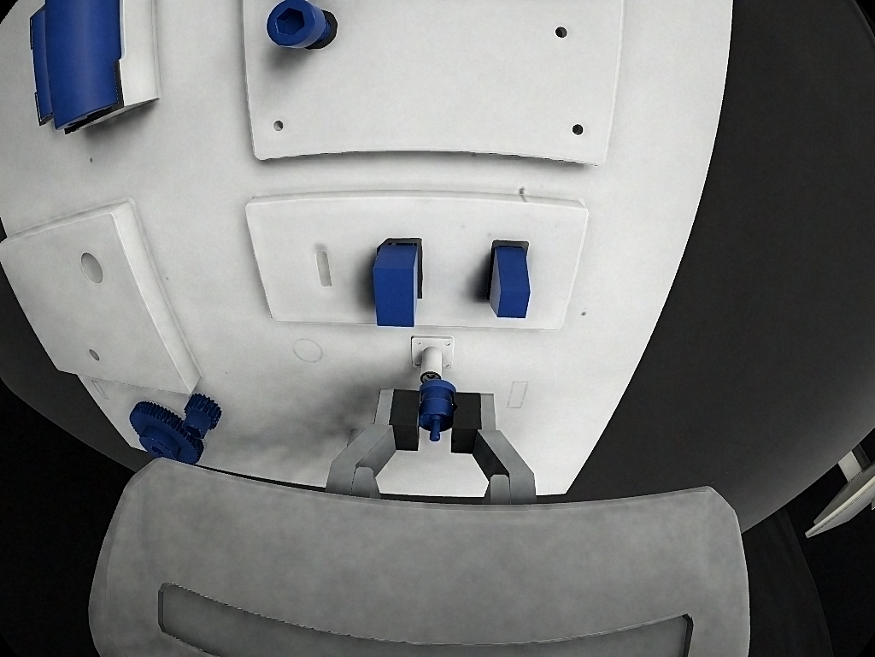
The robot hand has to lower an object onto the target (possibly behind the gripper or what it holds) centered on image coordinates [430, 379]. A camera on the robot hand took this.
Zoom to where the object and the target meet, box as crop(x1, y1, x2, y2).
crop(390, 360, 490, 460)
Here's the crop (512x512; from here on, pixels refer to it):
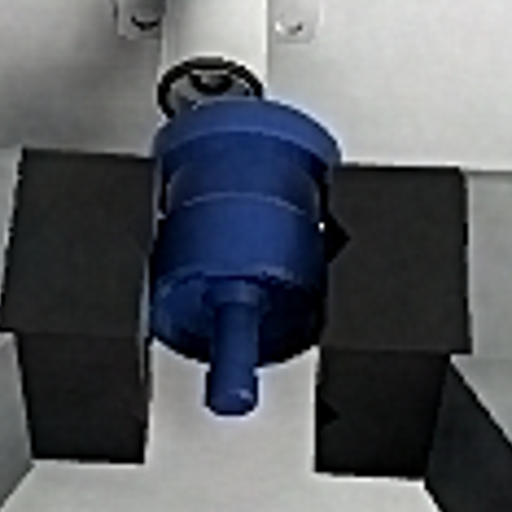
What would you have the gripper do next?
Tilt the object's tail end 3° towards the camera, pivoting on its leading end. Move the object 2.9 mm left. Then slide it straight on.
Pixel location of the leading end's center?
(245,156)
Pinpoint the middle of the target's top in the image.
(210,100)
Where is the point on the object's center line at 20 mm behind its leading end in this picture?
(231,379)
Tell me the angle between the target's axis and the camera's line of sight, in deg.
46°
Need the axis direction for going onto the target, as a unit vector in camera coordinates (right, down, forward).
[0.03, -0.62, 0.79]
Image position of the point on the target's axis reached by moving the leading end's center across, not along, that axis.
(207,156)
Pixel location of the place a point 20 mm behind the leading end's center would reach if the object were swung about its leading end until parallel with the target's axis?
(237,371)
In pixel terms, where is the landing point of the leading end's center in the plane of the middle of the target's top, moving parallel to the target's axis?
(247,100)
